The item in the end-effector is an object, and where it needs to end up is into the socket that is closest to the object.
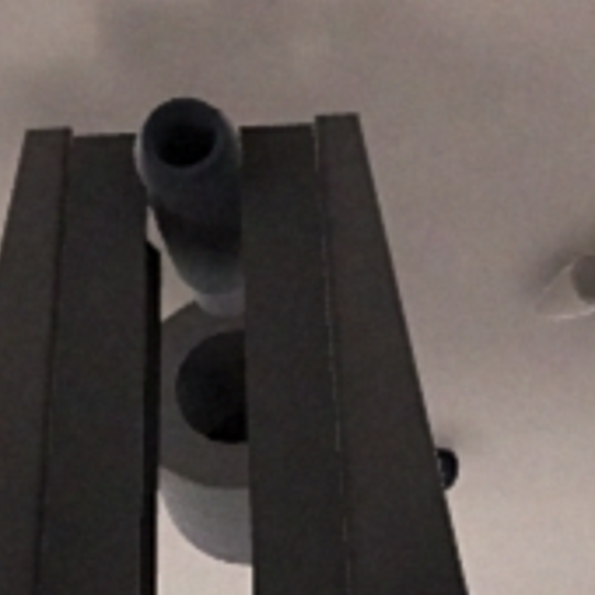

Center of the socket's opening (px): (234, 385)
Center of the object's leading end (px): (226, 285)
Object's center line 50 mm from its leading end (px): (184, 138)
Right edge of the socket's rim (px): (294, 371)
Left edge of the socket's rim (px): (175, 399)
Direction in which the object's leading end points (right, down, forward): [0.01, 0.41, 0.91]
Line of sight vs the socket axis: 23°
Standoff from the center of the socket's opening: 22.2 mm
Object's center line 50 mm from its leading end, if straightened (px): (178, 62)
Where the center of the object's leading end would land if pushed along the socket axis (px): (241, 356)
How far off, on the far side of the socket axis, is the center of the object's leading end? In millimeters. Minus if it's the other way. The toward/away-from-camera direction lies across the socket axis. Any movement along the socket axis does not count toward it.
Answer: 3.8
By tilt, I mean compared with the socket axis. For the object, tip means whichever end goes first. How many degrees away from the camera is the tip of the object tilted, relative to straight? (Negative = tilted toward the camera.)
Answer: 9°
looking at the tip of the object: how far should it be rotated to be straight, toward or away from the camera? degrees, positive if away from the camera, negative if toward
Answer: -9°
